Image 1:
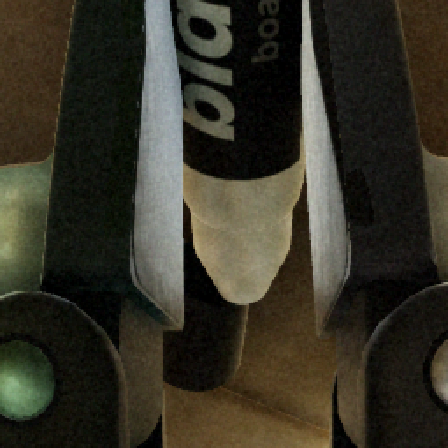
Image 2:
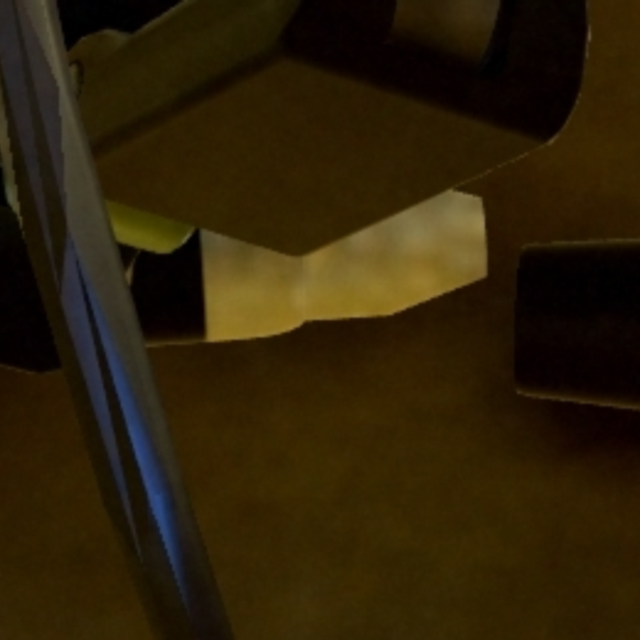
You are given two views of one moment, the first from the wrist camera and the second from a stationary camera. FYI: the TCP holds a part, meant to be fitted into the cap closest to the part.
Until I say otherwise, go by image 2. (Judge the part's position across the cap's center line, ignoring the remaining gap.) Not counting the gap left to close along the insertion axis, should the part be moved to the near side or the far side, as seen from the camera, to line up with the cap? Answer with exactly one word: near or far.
far

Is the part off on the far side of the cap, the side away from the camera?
No

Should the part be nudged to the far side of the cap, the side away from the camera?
Yes

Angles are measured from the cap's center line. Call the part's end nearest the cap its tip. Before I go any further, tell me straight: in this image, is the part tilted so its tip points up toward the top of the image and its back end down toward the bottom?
Yes

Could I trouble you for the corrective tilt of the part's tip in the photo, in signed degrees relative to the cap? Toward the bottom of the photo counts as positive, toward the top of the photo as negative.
+6°

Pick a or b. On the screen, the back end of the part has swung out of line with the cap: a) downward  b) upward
a

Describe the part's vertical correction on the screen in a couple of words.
Move it down

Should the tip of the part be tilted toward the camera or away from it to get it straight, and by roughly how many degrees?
Toward the camera, 8°
